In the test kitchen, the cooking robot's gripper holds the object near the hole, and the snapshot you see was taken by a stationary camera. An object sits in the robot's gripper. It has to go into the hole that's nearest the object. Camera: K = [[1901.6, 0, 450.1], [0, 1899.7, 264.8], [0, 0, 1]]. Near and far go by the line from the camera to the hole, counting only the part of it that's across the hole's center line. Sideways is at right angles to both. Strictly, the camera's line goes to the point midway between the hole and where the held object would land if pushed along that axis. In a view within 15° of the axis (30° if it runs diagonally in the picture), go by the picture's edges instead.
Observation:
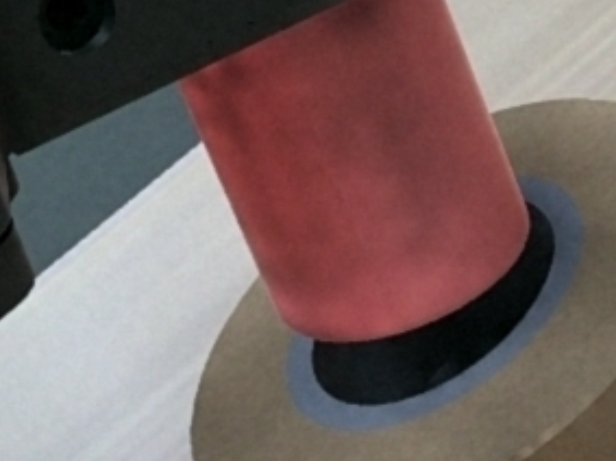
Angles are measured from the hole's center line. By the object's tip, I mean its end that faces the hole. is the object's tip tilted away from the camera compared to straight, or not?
no

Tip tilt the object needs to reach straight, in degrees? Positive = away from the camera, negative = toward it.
+3°

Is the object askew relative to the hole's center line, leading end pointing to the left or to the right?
left

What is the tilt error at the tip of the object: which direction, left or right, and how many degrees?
Left, 13°

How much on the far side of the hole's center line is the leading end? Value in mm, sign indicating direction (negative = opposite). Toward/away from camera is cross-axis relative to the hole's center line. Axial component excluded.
0
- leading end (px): (403, 265)
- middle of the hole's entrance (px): (430, 297)
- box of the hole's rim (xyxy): [312, 196, 554, 405]
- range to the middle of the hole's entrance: 20.7 cm
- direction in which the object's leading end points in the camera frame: [0.32, 0.82, 0.47]
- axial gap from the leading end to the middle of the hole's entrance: 5 mm
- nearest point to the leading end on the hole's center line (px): (404, 263)
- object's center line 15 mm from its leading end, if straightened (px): (328, 166)
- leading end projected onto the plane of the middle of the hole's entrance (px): (430, 300)
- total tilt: 14 deg
